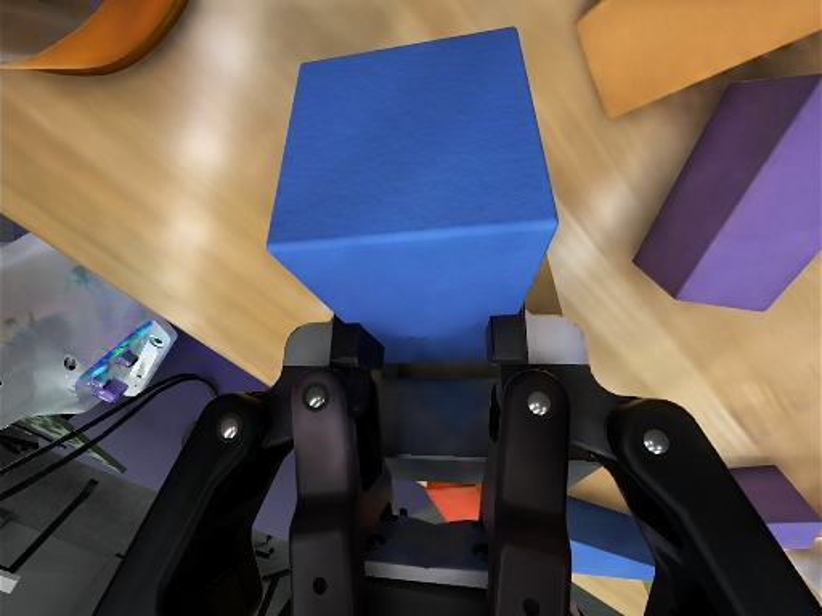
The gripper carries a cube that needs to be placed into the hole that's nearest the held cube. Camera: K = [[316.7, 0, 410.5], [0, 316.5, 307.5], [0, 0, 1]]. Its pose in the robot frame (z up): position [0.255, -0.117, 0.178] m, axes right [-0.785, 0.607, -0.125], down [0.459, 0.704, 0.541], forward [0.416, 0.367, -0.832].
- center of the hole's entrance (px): [442, 323]
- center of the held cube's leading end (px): [438, 309]
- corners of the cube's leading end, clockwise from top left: [389, 266], [485, 259], [496, 360], [386, 364]
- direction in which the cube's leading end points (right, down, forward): [0.15, 0.36, 0.92]
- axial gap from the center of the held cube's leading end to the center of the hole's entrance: 5.5 mm
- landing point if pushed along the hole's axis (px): [439, 318]
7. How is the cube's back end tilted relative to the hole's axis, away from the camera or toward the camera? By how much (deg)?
15° toward
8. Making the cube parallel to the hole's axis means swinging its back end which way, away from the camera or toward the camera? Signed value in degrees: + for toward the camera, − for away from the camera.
-15
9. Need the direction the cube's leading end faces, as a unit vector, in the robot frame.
[0.43, 0.69, -0.59]
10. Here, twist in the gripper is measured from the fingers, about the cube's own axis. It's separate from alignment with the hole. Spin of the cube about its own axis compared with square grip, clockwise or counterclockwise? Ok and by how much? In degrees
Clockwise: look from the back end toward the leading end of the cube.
2° counterclockwise
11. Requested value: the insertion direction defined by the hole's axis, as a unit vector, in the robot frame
[0.47, 0.81, -0.35]
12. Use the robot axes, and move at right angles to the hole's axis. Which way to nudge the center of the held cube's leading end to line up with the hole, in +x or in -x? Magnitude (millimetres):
0.7 mm -x
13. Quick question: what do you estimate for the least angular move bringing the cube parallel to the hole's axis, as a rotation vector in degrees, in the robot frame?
[13, -7, 1]
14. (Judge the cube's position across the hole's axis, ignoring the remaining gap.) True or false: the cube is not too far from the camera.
False
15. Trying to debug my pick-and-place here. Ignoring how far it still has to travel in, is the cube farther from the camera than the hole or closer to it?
Farther
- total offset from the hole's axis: 2.5 mm
